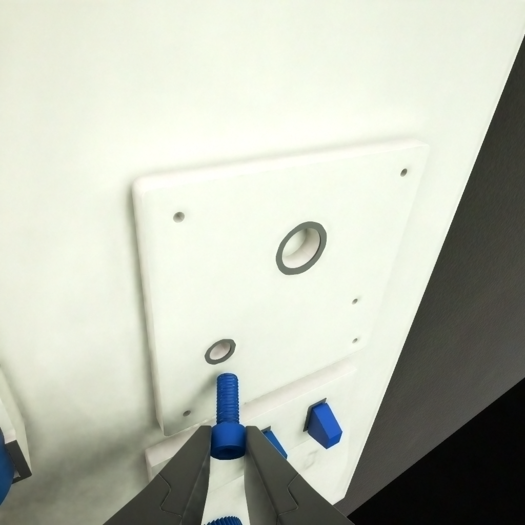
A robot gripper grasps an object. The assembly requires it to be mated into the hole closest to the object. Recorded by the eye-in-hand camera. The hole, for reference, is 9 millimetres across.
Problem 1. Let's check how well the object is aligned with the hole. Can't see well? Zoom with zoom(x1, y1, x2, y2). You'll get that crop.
zoom(130, 320, 310, 500)
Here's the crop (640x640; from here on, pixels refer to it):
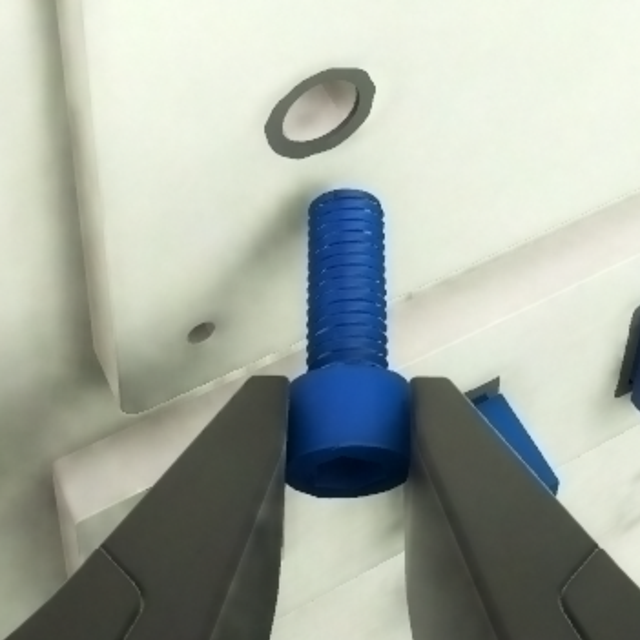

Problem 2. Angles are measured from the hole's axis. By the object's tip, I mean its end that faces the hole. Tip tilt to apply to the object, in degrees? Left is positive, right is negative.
+28°

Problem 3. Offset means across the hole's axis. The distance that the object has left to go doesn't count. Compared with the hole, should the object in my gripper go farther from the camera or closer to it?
It should go closer to the camera.

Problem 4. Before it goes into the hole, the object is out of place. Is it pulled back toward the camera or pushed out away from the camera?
Pushed out

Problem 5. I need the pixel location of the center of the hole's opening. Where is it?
(321, 113)

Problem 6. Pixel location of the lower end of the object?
(346, 208)

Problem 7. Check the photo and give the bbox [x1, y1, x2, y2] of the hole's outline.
[282, 80, 359, 145]

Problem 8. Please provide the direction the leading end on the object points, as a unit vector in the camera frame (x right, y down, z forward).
[-0.07, -0.70, 0.71]

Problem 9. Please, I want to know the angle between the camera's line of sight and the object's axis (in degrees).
60°

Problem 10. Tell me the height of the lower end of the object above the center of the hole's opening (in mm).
5 mm

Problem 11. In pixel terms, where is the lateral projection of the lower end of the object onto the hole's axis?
(344, 147)

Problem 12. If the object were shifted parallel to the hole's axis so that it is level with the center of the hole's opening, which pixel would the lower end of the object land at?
(323, 174)

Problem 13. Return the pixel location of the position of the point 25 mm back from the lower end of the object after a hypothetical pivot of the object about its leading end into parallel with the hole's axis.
(463, 393)
